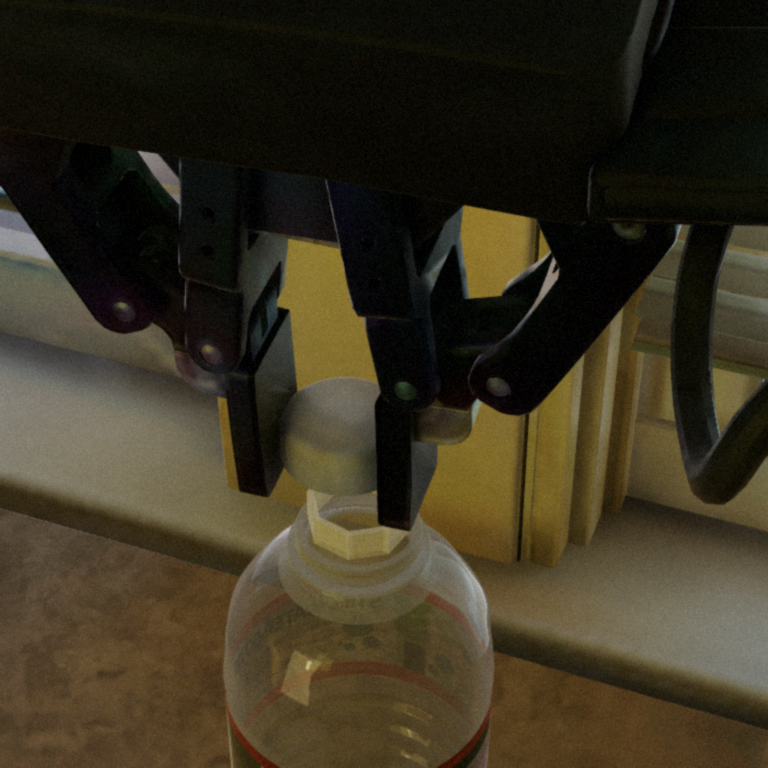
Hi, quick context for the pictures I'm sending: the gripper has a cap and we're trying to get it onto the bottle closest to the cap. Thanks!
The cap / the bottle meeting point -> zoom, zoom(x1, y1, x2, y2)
zoom(210, 360, 470, 620)
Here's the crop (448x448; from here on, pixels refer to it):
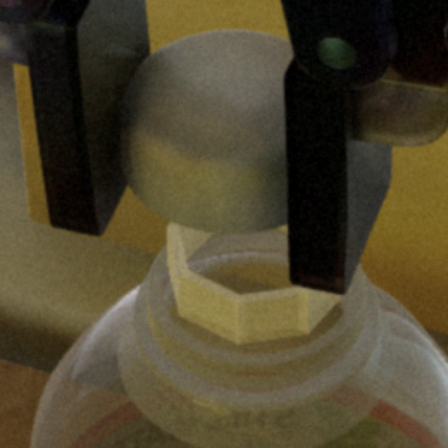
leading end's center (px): x=233, y=158
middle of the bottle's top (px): x=256, y=238
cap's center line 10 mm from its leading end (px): x=232, y=98
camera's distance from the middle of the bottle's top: 35.7 cm
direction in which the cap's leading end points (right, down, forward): [-0.01, 0.77, 0.64]
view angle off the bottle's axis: 46 degrees
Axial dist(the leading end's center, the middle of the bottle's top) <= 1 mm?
no
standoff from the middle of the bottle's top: 6 mm
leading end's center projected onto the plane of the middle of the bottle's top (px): x=233, y=191
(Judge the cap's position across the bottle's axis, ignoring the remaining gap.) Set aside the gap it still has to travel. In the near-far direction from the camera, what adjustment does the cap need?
Move it nearer the camera.
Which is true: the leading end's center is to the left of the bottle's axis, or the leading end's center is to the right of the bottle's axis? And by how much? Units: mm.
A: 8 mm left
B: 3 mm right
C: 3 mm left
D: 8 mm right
C
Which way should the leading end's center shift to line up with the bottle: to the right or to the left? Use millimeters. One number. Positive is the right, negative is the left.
3
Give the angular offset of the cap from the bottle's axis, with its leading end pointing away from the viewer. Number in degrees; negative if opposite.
0
